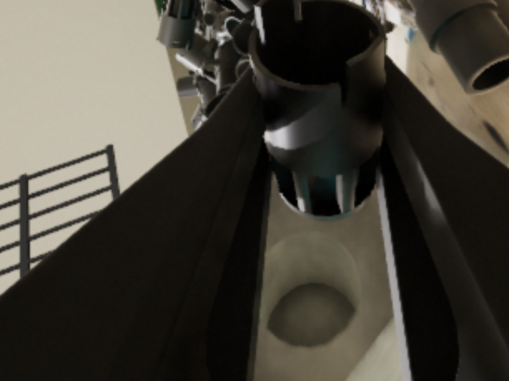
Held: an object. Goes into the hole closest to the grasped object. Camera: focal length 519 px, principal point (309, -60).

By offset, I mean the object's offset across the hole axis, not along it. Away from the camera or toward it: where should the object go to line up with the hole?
Toward it

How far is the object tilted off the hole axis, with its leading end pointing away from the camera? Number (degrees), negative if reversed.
0

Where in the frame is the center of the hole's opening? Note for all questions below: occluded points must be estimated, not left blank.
(307, 284)

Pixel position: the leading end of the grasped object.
(326, 174)

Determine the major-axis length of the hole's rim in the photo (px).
116 px

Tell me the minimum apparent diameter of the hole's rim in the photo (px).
106 px

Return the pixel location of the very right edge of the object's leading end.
(375, 168)

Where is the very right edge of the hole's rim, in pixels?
(360, 277)

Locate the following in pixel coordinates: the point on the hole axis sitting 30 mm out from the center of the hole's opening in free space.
(298, 209)

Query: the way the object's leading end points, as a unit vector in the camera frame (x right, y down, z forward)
[0.06, 0.86, 0.51]

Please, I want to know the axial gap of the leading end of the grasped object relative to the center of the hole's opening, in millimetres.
32.9 mm

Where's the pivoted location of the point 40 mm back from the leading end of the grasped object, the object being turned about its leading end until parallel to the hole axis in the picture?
(315, 31)

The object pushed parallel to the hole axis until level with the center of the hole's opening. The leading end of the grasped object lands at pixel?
(332, 257)
